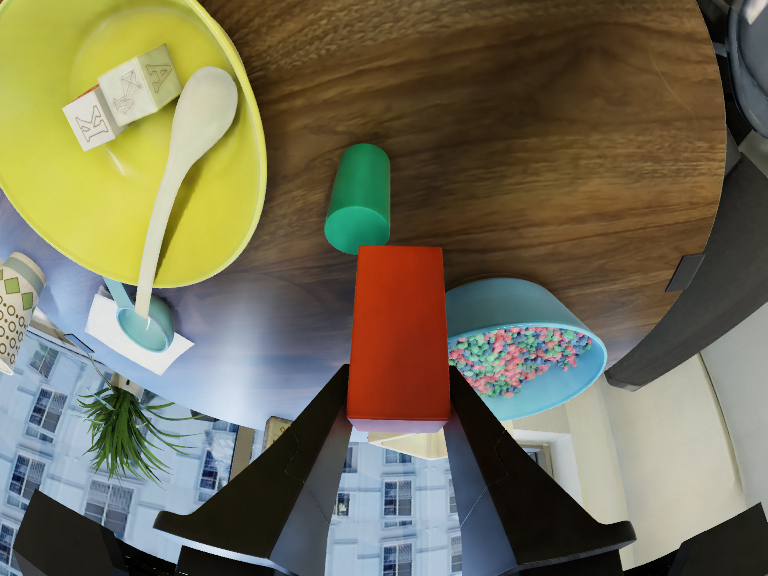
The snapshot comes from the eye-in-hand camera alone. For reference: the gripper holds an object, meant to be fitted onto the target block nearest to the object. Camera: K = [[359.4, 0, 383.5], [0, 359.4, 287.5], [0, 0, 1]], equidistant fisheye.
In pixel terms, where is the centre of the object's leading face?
(400, 267)
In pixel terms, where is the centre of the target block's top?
(356, 232)
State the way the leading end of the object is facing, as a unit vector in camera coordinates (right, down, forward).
[0.03, -0.87, 0.49]
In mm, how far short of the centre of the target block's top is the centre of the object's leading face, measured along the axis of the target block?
22 mm
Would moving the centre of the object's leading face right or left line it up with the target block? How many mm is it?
Left, 18 mm
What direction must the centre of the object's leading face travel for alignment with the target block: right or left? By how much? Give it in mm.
Left, 18 mm
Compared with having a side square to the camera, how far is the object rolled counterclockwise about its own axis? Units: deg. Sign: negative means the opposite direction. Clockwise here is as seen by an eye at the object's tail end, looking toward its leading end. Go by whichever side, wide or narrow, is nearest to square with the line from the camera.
0
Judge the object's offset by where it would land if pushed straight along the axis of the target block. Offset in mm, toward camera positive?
4 mm
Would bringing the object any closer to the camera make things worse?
Yes
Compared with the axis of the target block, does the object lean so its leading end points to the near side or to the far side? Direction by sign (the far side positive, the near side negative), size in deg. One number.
-10
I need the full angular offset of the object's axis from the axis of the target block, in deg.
10 degrees
